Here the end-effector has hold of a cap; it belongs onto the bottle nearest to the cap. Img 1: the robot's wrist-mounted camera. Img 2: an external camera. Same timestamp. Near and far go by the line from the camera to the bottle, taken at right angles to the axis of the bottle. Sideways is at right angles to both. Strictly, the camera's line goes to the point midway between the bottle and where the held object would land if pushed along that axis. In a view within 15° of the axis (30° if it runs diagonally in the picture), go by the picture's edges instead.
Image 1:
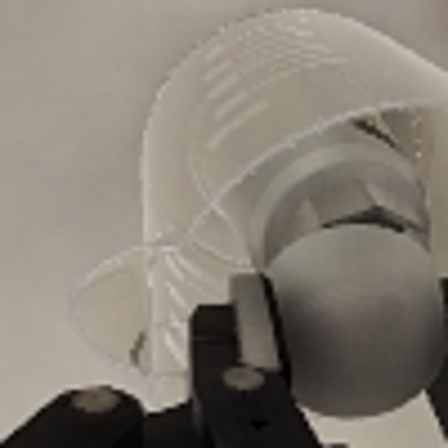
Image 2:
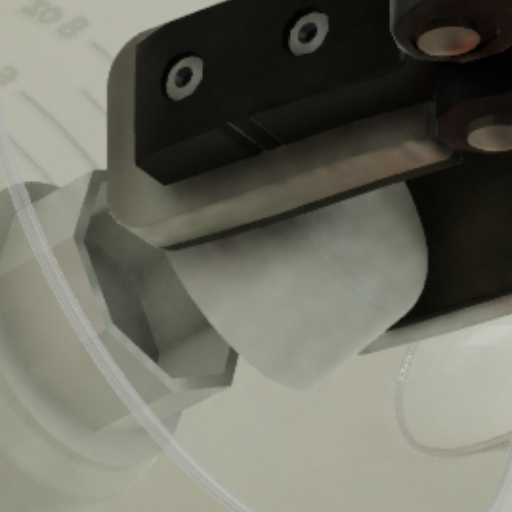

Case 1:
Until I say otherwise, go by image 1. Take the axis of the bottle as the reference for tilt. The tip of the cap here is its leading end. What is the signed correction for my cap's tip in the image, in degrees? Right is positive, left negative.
-11°
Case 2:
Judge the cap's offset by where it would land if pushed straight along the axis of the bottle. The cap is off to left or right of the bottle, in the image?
Left
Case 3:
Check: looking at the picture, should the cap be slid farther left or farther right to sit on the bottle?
Farther right
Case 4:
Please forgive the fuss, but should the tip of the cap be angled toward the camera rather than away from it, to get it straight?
No
